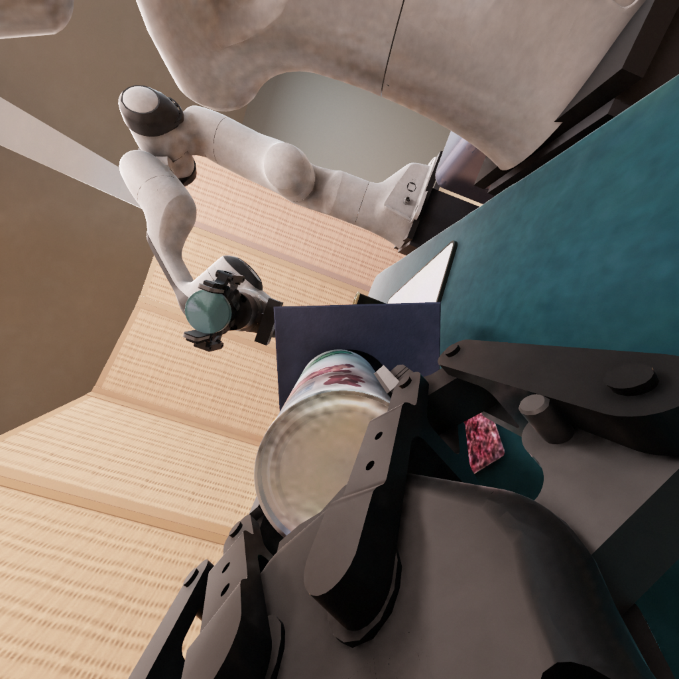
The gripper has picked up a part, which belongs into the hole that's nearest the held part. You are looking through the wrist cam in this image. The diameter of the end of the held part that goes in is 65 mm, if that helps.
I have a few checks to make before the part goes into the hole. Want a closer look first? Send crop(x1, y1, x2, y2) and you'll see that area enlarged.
crop(230, 280, 460, 510)
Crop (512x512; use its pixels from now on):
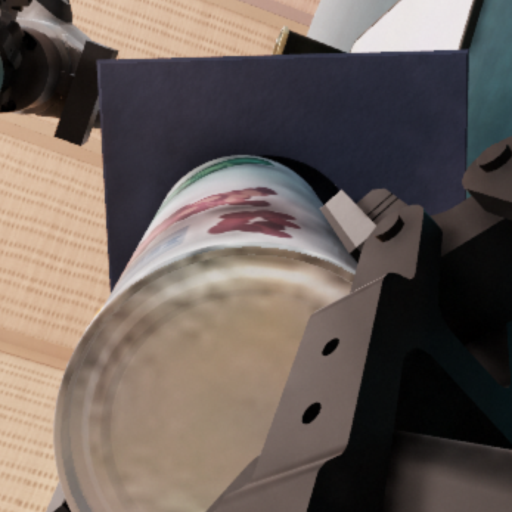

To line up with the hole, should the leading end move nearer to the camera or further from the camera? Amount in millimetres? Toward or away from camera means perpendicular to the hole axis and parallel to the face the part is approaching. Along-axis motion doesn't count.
further, 3.6 mm

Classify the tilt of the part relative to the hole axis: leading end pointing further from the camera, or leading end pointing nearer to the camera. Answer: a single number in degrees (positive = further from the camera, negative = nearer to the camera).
2

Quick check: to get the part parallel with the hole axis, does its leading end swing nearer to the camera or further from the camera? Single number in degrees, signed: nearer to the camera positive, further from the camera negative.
2

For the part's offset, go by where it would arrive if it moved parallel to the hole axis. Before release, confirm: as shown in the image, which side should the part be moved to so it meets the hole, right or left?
Right
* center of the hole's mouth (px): (265, 248)
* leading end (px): (242, 243)
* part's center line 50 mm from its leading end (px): (244, 293)
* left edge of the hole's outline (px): (171, 258)
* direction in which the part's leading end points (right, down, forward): [-0.01, -0.09, 1.00]
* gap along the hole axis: 2.2 mm
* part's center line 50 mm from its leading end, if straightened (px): (244, 299)
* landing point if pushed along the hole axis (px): (241, 241)
